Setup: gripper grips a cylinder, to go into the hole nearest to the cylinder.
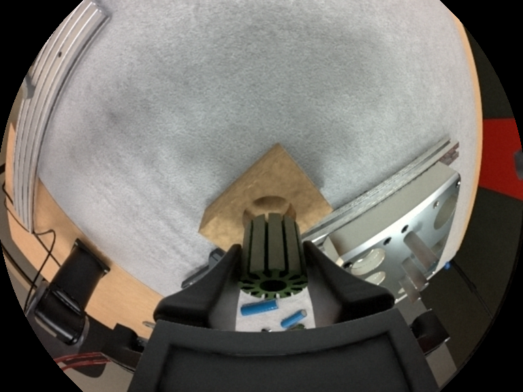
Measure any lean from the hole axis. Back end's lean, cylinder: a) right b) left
b
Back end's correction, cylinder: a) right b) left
a
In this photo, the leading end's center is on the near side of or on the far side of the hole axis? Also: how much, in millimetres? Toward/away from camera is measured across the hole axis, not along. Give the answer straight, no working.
near side, 1.9 mm
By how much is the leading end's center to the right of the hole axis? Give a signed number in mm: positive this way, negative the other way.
-0.2
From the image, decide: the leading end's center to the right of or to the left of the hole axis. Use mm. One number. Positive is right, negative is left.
-0.2
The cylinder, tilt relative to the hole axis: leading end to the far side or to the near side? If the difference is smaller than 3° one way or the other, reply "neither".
near side
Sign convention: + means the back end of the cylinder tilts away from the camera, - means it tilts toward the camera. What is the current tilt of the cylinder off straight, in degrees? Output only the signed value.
+5
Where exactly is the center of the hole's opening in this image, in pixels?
[269, 219]
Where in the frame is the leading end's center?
[272, 233]
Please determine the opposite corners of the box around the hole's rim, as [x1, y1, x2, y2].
[242, 195, 296, 239]
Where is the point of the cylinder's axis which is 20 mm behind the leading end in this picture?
[272, 255]
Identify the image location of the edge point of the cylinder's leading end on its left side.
[245, 236]
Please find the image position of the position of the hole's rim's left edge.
[242, 224]
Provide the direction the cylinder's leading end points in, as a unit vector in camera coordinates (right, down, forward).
[0.02, -0.57, 0.82]
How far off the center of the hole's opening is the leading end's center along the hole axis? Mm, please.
19.1 mm
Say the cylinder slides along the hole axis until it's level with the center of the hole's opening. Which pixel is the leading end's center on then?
[268, 217]
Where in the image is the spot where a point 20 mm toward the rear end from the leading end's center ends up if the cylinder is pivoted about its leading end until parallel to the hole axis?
[276, 253]
